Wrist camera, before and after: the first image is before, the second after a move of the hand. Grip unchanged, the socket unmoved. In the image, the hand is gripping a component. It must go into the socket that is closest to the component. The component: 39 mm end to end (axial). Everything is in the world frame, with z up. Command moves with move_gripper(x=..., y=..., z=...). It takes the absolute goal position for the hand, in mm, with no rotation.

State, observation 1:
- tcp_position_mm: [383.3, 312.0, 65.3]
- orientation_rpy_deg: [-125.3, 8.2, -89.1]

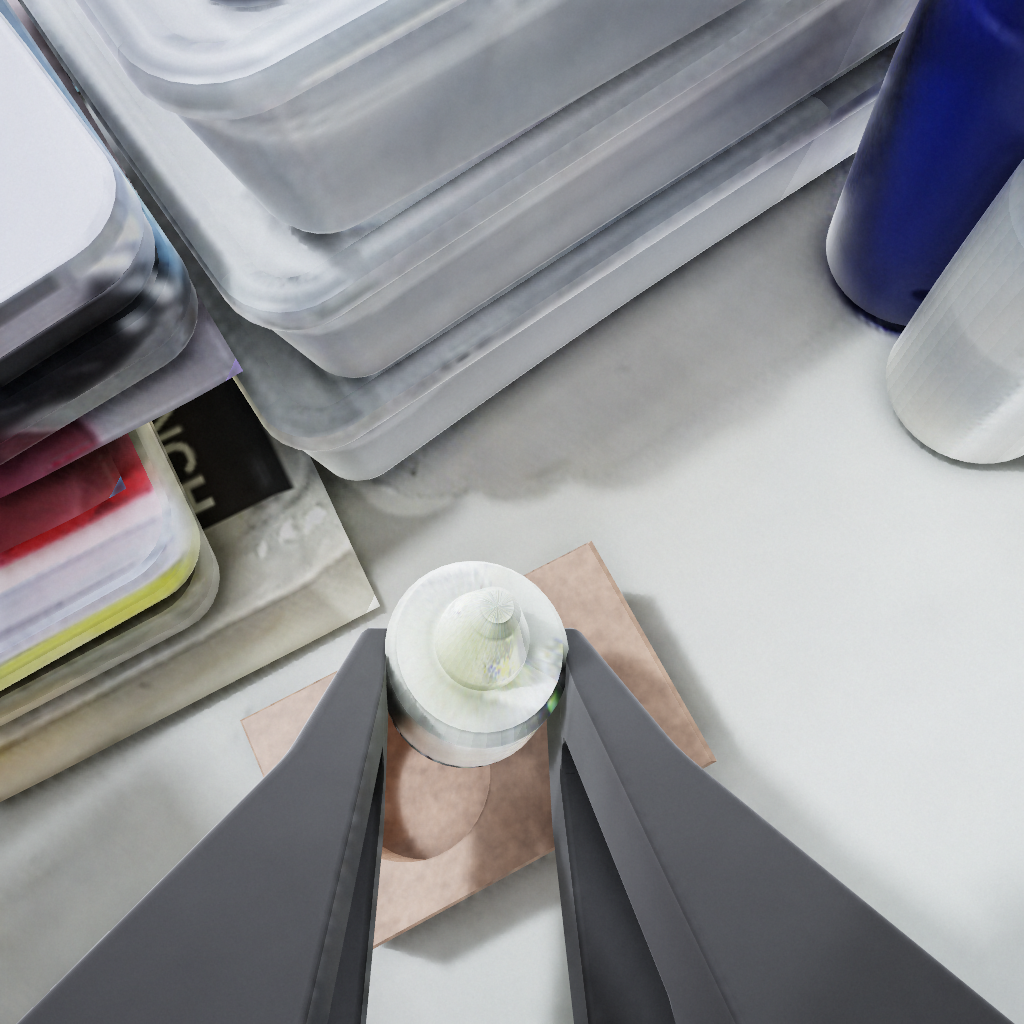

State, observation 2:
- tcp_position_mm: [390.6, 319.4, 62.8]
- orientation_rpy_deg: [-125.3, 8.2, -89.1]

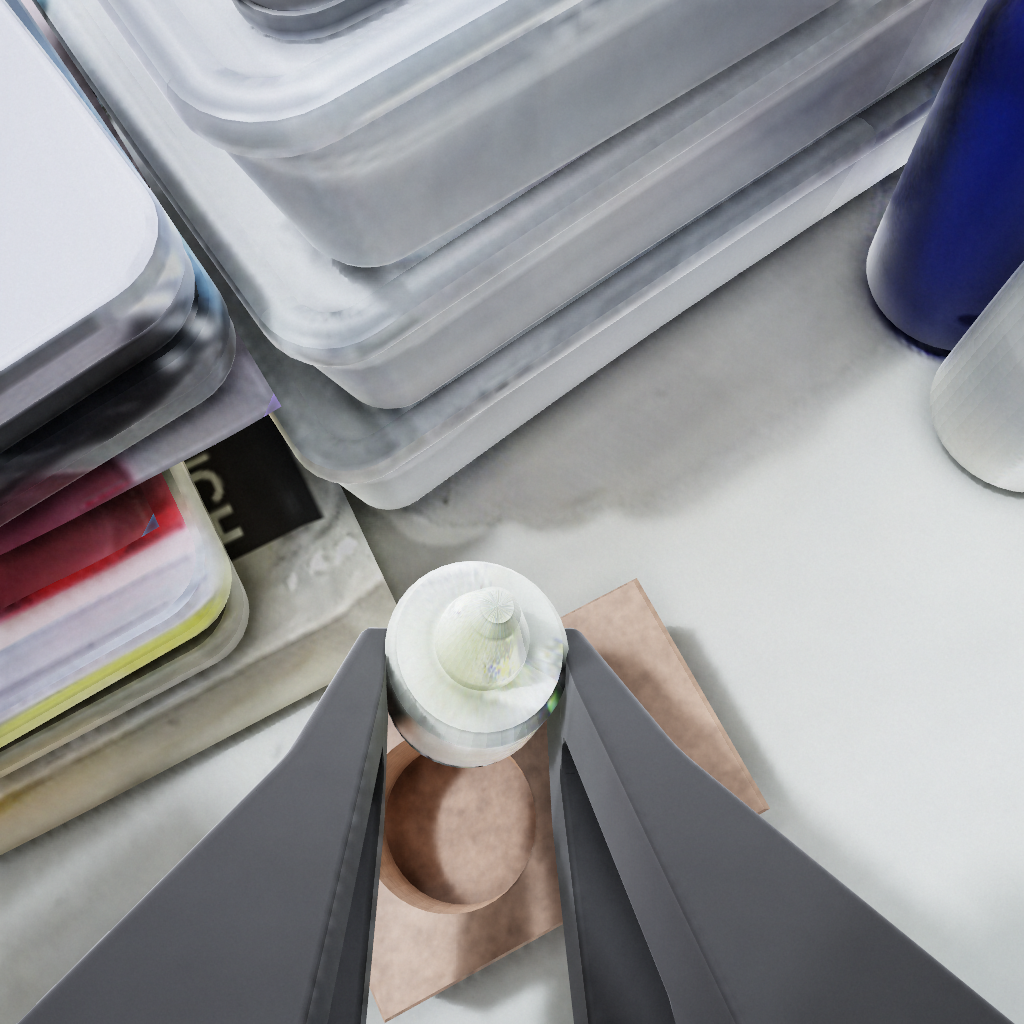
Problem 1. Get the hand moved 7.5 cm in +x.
move_gripper(x=465.6, y=319.4, z=62.8)

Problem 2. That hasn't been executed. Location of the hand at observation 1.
[383.3, 312.0, 65.3]
